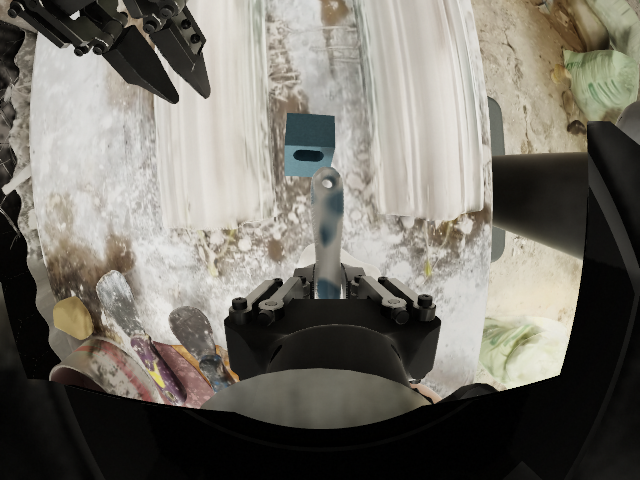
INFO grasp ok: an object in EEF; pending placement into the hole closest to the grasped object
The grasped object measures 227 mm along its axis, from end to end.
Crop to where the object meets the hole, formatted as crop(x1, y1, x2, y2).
crop(240, 120, 430, 310)
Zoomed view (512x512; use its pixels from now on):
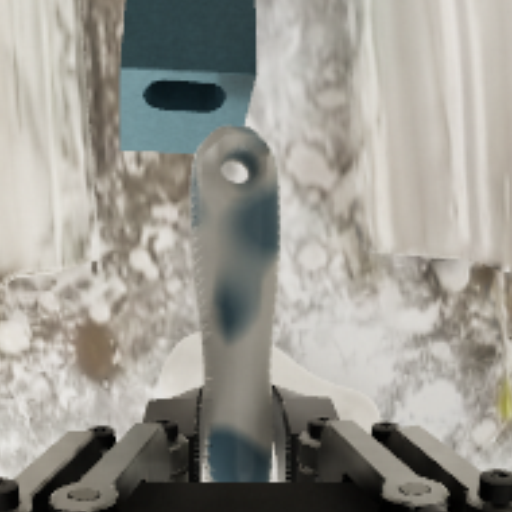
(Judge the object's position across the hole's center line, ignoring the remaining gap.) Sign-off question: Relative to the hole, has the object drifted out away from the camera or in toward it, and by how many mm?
In toward the camera, 11 mm
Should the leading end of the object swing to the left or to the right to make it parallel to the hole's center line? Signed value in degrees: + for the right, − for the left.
1
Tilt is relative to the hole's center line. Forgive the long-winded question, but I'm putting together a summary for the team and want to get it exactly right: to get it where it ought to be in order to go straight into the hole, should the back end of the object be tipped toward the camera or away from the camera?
Toward
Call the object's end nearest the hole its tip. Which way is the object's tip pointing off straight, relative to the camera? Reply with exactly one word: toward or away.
toward
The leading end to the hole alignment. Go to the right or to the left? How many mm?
15 mm left
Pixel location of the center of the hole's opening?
(184, 96)
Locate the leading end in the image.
(234, 128)
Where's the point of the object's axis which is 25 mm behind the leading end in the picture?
(236, 208)
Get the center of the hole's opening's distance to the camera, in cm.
27.0 cm
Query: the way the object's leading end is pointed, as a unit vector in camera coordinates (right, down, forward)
[-0.02, -0.98, 0.20]
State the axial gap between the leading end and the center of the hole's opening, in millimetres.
19
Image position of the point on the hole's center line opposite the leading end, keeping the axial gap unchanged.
(183, 146)
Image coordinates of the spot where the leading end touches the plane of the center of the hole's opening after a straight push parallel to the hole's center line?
(234, 77)
